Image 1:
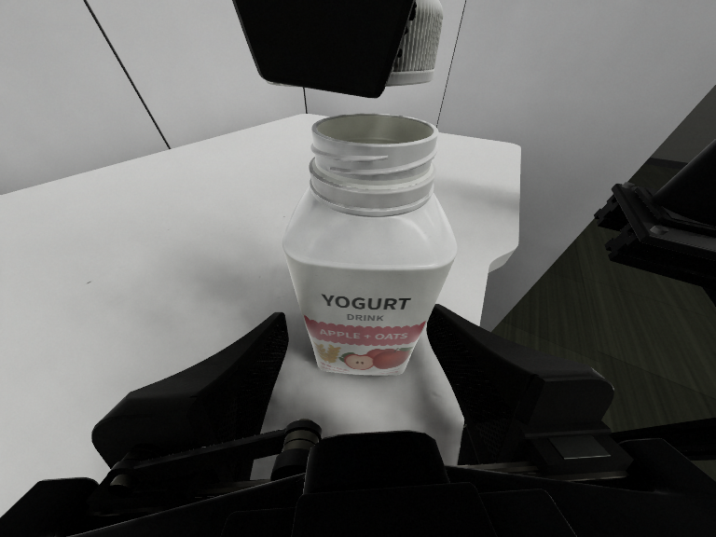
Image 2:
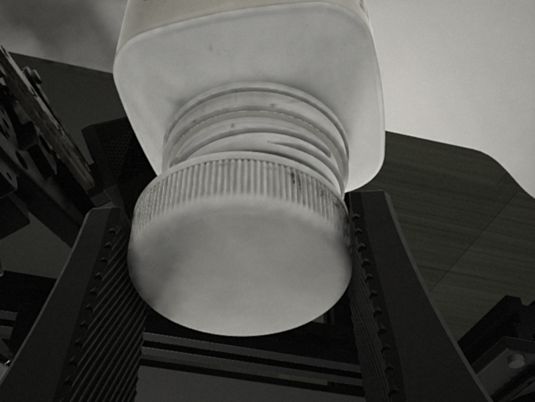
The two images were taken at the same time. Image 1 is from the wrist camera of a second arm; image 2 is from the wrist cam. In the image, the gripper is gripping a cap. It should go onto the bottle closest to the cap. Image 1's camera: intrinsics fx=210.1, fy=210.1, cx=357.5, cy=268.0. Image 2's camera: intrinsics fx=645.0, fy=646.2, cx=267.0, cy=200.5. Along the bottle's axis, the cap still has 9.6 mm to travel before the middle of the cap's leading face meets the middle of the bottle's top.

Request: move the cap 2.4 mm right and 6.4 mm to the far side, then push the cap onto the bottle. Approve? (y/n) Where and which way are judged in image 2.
Yes. It's already straight, so go ahead.
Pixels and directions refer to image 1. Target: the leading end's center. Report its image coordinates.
[349, 80]
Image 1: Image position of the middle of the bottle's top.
[374, 125]
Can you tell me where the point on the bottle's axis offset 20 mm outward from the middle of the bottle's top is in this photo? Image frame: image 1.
[381, 15]
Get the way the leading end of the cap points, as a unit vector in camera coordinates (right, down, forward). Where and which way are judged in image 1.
[0.01, 0.71, 0.71]
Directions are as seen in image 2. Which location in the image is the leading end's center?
[241, 229]
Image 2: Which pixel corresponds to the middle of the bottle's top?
[254, 213]
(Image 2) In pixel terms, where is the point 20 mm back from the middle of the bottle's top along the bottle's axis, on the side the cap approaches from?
[252, 296]
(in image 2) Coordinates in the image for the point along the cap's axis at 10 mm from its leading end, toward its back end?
[240, 273]
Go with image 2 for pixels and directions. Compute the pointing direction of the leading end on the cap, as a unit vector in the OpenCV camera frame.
[-0.01, -0.73, 0.68]
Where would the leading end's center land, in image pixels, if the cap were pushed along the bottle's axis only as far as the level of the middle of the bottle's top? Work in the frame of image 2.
[243, 191]
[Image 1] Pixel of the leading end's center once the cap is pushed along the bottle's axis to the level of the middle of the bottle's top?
[350, 125]
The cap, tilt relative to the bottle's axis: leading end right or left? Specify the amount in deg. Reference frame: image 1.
1° right
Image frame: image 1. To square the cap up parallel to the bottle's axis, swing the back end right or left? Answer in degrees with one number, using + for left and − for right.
-1
